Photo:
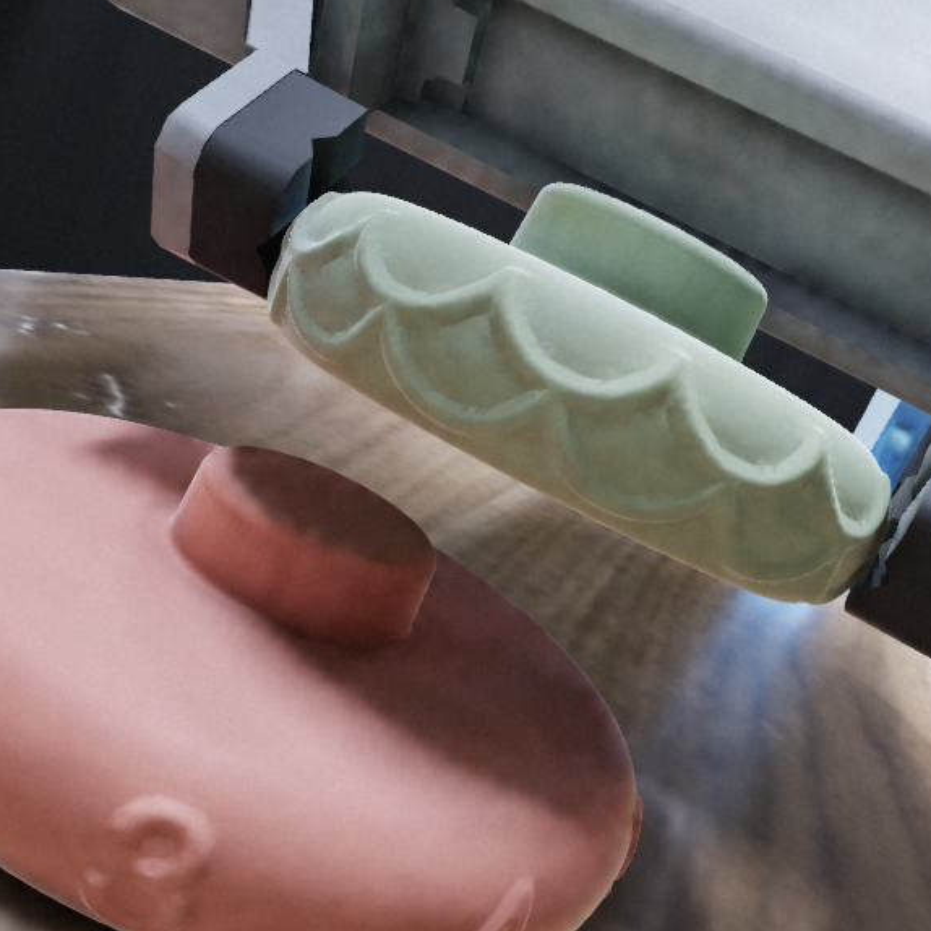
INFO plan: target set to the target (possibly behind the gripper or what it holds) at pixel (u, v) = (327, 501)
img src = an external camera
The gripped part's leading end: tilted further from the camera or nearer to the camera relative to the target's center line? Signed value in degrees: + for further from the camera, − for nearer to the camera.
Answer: -8
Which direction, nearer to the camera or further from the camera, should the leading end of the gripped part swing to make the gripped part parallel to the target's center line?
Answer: Further
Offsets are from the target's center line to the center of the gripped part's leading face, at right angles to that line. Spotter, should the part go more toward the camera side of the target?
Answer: Yes
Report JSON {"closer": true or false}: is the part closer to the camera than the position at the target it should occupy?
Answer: {"closer": false}
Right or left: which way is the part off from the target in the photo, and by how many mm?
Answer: Right, 17.8 mm
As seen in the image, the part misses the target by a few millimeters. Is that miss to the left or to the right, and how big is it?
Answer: To the right, 17.8 mm
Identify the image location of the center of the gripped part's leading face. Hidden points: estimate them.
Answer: (536, 470)
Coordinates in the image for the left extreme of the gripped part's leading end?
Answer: (269, 332)
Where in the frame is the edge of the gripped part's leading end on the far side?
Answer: (528, 450)
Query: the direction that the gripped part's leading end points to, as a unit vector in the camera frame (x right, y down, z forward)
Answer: [-0.46, 0.88, 0.10]
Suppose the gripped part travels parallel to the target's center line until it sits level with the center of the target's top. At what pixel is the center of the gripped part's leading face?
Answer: (490, 561)
